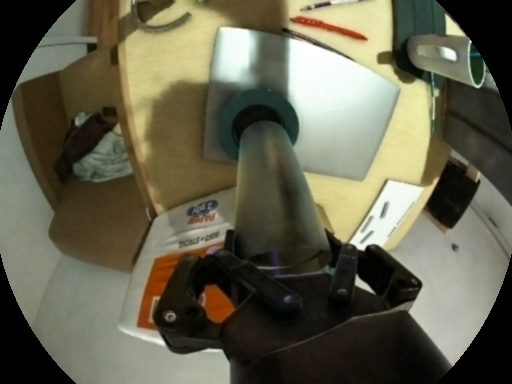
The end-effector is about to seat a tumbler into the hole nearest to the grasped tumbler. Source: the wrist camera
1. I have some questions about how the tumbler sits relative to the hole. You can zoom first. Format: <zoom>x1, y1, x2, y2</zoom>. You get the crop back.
<zoom>90, 30, 350, 290</zoom>
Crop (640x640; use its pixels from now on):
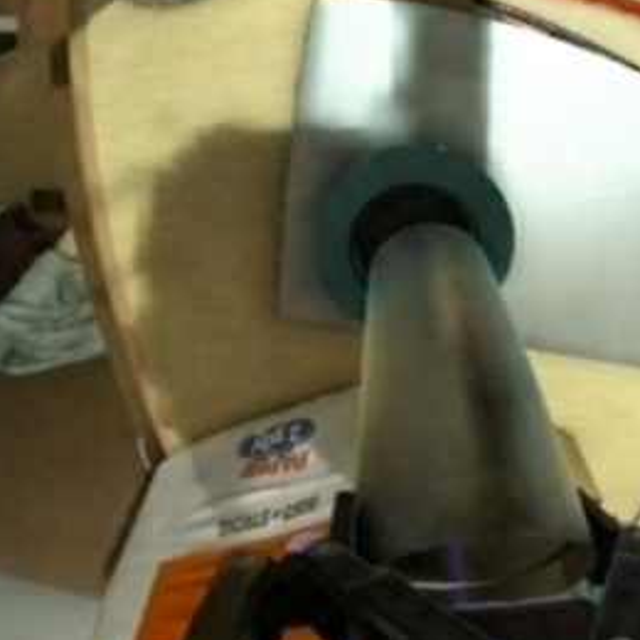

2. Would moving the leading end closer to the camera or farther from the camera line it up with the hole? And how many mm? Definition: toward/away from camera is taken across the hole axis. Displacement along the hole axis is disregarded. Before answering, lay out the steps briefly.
Leading end at (429, 275), hole at (414, 247)
Gap along the axis ≈ 6.7 mm
Pushed straight in, it lands at (428, 271)
Its miss has a component of 26.3 px farther from the camera
Scale that way ≈ 1.51 px/mm
Offset = 26.3 / 1.51 = 17.4 mm
So: 17.4 mm closer

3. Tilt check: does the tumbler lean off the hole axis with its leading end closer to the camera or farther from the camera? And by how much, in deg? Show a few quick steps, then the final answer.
If it were straight, the tumbler would be seen about 22° from end-on
It's seen about 31° from end-on
Its back end leans 31 - 22 = 9° farther from the camera, so its leading end points closer to the camera
So: 9° closer

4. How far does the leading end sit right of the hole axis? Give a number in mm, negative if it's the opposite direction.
4.2

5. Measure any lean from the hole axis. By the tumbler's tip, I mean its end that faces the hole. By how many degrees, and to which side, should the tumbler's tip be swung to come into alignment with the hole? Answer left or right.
3 degrees, left

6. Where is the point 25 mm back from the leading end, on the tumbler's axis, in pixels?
(432, 297)

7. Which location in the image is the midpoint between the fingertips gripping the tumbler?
(458, 500)

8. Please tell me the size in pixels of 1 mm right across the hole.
1.6

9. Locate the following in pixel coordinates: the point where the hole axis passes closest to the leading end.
(415, 251)
